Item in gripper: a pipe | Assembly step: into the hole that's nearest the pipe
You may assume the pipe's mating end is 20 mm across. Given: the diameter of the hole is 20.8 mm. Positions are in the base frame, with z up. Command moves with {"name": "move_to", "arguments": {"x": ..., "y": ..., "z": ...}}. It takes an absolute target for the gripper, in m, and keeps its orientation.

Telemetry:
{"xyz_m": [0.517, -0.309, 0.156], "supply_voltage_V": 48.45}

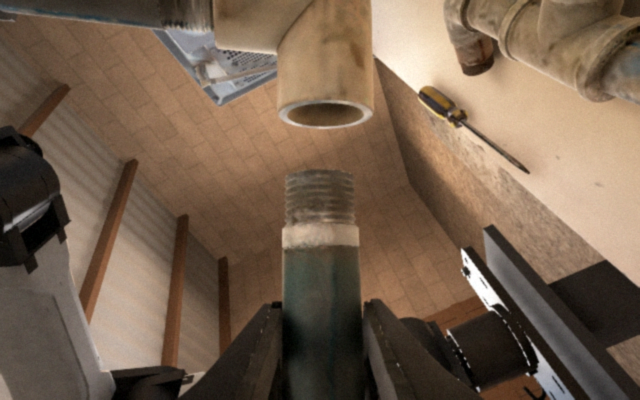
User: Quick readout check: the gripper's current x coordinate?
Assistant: 0.517
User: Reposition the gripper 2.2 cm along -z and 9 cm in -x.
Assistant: {"name": "move_to", "arguments": {"x": 0.427, "y": -0.309, "z": 0.134}}
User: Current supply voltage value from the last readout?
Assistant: 48.45 V
